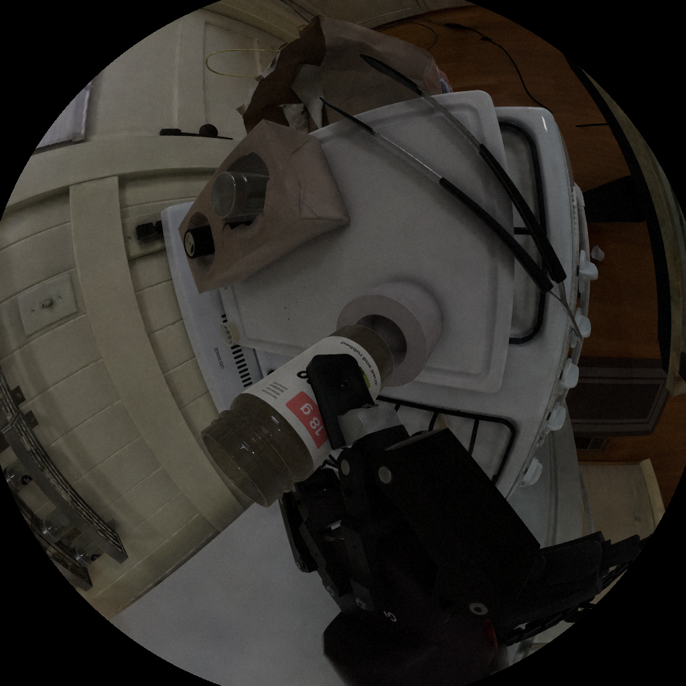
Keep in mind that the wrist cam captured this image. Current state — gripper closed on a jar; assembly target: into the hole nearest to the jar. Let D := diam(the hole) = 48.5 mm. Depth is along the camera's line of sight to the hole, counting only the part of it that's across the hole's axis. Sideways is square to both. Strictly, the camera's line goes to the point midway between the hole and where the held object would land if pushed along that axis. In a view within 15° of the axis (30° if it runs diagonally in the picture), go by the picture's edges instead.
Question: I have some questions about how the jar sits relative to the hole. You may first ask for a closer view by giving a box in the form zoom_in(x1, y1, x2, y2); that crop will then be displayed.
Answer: zoom_in(220, 190, 530, 500)
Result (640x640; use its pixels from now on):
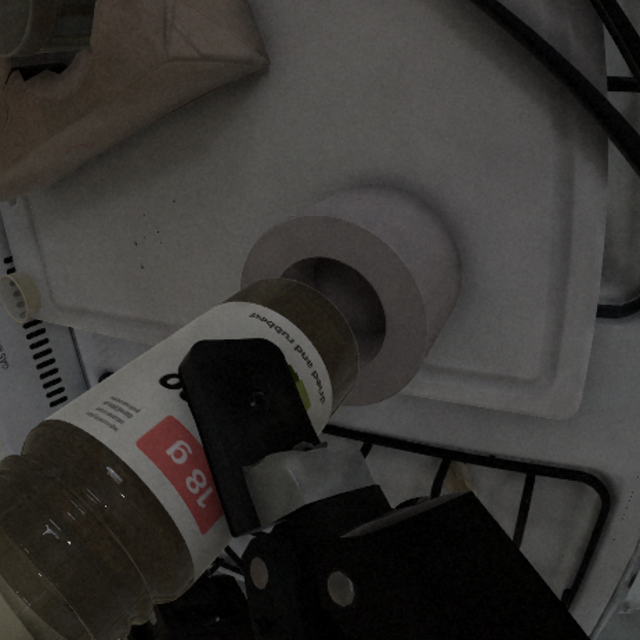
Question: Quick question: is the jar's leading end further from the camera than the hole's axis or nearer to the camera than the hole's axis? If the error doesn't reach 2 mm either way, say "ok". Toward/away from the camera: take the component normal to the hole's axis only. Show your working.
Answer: Leading end at (293, 345), hole at (327, 317)
Gap along the axis ≈ 44.2 mm
Pushed straight in, it lands at (350, 292)
Its miss has a component of 33.6 px nearer to the camera
Scale that way ≈ 2.2 px/mm
Offset = 33.6 / 2.2 = 15.3 mm
Final answer: nearer
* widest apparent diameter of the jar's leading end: 146 px
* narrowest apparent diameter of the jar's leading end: 111 px
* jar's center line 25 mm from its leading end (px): (248, 386)
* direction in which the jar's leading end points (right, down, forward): [0.53, -0.40, 0.75]
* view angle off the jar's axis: 40°
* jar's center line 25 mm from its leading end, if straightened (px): (247, 386)
